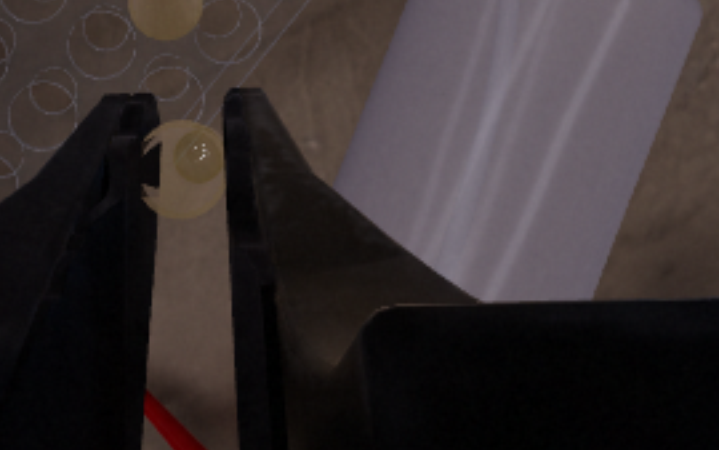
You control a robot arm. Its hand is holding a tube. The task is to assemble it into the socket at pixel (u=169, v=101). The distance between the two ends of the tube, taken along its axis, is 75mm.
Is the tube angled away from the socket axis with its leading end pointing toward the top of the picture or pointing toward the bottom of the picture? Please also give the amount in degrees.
down, 13 degrees
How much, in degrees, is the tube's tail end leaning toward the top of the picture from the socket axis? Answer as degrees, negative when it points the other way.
13
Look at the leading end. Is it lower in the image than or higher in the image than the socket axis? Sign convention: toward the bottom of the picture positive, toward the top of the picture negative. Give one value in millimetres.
8.5
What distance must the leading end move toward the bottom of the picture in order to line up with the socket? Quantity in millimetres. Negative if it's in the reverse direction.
-8.5
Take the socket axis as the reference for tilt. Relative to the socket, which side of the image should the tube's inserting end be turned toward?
Left
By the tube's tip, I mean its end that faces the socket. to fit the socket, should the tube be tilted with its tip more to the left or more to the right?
left
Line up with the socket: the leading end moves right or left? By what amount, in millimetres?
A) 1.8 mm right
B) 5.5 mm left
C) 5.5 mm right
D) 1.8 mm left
B
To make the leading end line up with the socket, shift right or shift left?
left
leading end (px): x=199, y=155
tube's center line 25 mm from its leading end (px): x=195, y=159
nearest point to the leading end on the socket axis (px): x=171, y=112
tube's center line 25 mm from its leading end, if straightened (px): x=208, y=193
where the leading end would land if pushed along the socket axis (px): x=196, y=142
